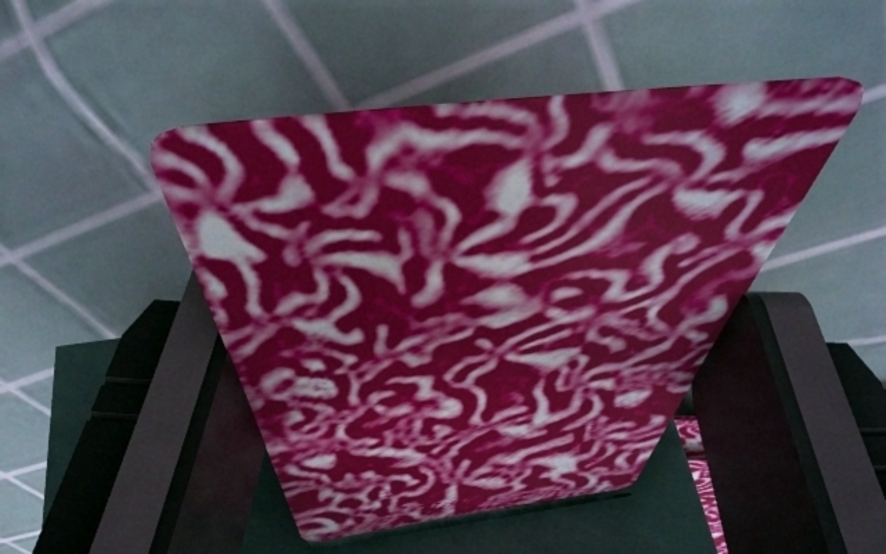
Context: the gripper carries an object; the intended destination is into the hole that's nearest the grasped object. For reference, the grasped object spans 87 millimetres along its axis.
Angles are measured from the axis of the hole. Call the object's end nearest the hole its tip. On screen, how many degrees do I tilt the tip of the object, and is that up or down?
10°, up
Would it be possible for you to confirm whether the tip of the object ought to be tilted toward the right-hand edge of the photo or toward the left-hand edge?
It ought to be tilted toward the left-hand edge.
